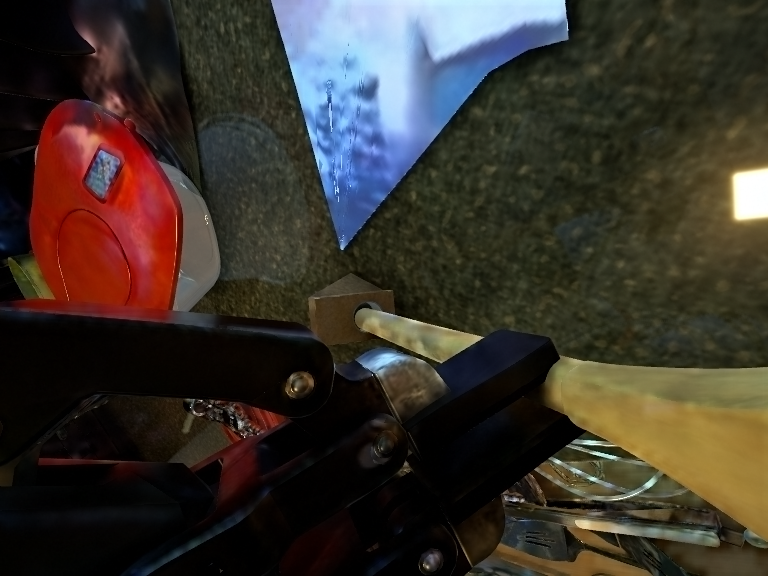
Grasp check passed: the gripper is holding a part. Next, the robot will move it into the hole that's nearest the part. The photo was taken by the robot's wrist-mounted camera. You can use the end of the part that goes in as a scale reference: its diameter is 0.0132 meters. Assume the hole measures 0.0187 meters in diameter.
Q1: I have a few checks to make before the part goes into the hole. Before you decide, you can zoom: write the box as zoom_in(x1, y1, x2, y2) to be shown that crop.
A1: zoom_in(310, 270, 410, 370)
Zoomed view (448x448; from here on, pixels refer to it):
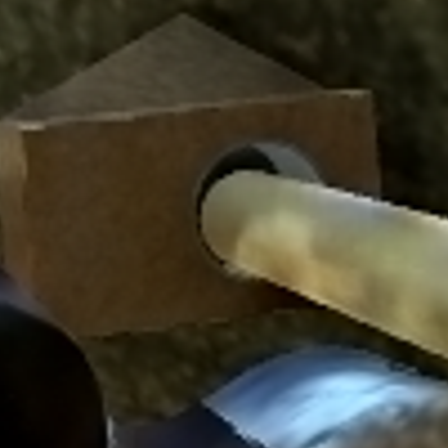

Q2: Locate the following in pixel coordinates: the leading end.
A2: (244, 217)

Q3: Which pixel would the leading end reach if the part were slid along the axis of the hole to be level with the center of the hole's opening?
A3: (241, 216)

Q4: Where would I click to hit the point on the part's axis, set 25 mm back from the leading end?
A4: (295, 232)

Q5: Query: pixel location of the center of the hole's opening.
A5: (262, 211)

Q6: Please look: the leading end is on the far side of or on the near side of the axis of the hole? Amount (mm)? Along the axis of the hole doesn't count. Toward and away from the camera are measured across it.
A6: near side, 2.7 mm

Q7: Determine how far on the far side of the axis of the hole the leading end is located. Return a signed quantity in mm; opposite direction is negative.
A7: -2.7

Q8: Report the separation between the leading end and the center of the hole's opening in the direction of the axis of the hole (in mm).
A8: 1.8 mm

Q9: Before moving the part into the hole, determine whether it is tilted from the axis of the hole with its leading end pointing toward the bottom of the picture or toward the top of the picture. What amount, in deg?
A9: up, 0.7 deg

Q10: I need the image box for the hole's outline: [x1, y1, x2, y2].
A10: [195, 143, 327, 278]

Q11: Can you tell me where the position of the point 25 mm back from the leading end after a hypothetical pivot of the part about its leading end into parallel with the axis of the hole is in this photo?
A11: (296, 230)

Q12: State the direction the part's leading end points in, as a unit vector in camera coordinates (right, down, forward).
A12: [-0.29, -0.01, 0.96]

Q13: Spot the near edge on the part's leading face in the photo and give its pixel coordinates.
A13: (199, 206)

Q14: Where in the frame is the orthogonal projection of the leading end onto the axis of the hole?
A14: (265, 212)
